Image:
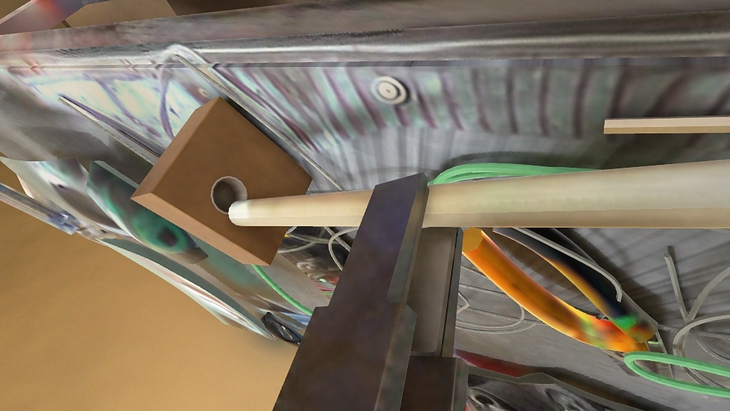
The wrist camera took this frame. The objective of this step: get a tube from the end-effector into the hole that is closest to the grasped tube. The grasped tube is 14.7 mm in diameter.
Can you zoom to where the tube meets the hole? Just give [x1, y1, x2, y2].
[180, 150, 300, 270]
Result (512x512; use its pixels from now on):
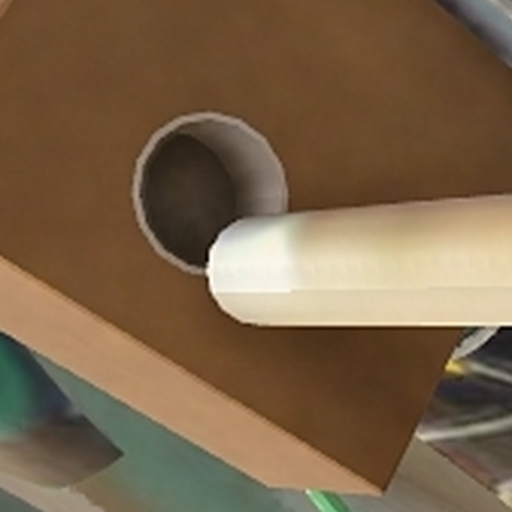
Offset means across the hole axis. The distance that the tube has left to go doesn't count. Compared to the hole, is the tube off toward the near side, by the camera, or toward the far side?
Toward the far side, 3.3 mm.
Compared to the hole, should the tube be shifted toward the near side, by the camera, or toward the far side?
Toward the near side, 3.3 mm.
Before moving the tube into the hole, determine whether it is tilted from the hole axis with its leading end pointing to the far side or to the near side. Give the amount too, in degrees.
1 degree to the near side
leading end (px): [255, 270]
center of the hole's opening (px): [213, 194]
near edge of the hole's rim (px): [140, 203]
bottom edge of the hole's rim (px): [224, 269]
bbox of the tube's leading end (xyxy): [204, 215, 304, 324]
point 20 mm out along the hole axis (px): [287, 181]
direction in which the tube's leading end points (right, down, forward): [-0.74, 0.03, 0.67]
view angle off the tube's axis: 29 degrees
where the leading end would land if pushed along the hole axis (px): [247, 271]
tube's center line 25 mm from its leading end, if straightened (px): [353, 260]
